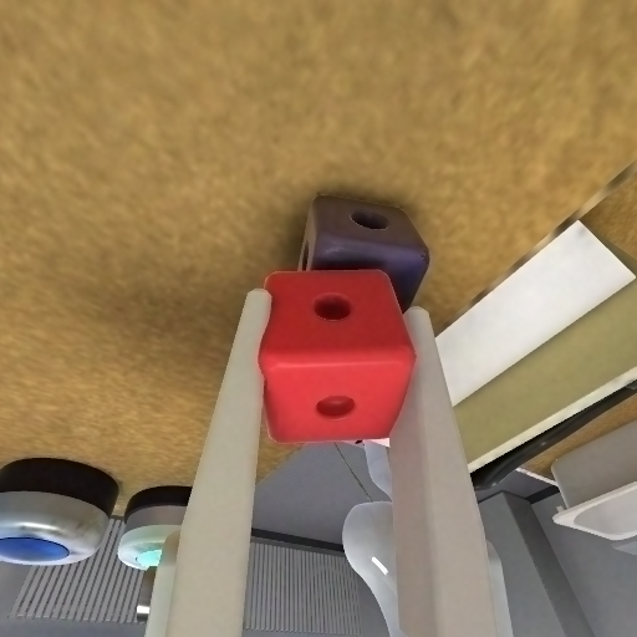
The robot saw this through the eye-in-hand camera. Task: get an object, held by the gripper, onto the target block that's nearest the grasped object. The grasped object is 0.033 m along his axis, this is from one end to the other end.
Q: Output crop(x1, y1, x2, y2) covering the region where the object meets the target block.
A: crop(110, 170, 470, 530)
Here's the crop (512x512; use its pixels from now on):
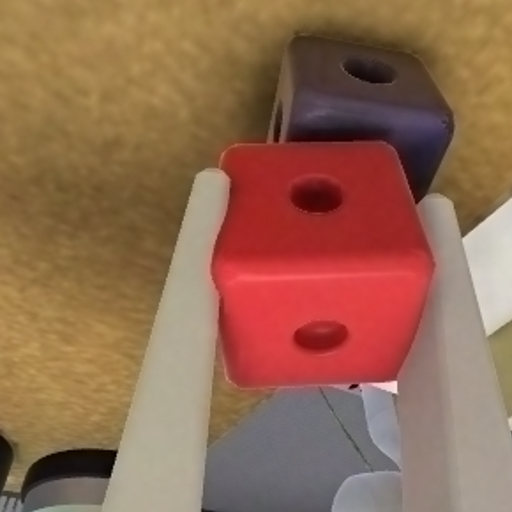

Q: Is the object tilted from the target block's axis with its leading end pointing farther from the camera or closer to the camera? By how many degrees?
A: 1° closer

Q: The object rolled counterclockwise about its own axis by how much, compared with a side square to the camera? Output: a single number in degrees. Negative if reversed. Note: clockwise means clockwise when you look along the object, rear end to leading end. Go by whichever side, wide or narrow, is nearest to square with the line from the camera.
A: -6

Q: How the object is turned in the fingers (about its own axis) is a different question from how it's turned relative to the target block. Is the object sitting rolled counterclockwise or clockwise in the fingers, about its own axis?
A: Counterclockwise

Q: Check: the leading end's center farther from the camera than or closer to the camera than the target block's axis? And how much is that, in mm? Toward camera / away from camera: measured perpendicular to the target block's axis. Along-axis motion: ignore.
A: 0.7 mm farther

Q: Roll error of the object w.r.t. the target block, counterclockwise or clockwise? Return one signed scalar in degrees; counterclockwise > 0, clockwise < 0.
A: +11

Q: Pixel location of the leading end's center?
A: (306, 203)

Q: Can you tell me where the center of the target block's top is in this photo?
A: (359, 179)

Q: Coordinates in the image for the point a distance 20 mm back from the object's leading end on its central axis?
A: (314, 275)

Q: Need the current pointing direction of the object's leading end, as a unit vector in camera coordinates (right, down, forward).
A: [-0.06, -0.66, 0.75]

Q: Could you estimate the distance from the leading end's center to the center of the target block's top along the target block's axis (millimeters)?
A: 3.6

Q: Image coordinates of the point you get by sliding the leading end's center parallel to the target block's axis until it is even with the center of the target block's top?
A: (305, 192)

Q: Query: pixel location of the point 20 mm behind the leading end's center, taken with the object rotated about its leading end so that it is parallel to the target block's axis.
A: (314, 274)
